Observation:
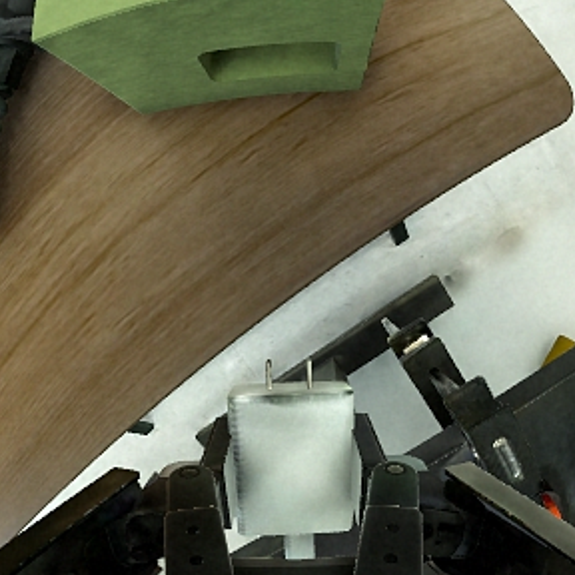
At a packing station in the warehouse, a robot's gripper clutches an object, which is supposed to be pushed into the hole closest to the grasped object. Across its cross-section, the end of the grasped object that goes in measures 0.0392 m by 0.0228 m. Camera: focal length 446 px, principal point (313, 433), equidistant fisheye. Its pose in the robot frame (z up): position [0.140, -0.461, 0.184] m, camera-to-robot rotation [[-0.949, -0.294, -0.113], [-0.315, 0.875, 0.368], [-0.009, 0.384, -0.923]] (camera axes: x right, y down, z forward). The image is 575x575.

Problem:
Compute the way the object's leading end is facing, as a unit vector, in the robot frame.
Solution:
[0.34, -0.93, -0.11]
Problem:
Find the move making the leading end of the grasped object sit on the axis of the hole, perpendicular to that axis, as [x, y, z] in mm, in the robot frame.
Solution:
[0.1, 0.0, -3.4]
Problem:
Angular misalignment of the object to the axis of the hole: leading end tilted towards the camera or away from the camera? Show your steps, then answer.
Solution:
Leading end at (288, 359)
50 mm back along its center line: (294, 504)
If it were straight, that would be at (298, 497)
The difference has a component of 7.6 px towards the camera
At about 1.46 px/mm, that's 7.6 / 1.46 = 5.2 mm
Its tail end leans asin(5.2 / 50) = 6° that way, so its leading end points away from the camera
So: Away
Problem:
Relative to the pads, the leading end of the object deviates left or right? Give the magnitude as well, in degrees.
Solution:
1 deg left
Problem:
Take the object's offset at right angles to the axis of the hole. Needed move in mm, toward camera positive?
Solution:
-3.4 mm
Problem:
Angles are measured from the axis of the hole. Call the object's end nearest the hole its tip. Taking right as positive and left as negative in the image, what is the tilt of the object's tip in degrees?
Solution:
2°
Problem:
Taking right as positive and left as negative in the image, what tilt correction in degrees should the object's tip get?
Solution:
-2°
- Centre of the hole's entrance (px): (271, 61)
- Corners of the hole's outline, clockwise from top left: (194, 54), (342, 39), (338, 72), (213, 83)
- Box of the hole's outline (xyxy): [194, 39, 342, 83]
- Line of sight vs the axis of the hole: 65 deg
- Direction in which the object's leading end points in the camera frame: [-0.03, -0.96, -0.28]
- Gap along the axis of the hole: 98.8 mm
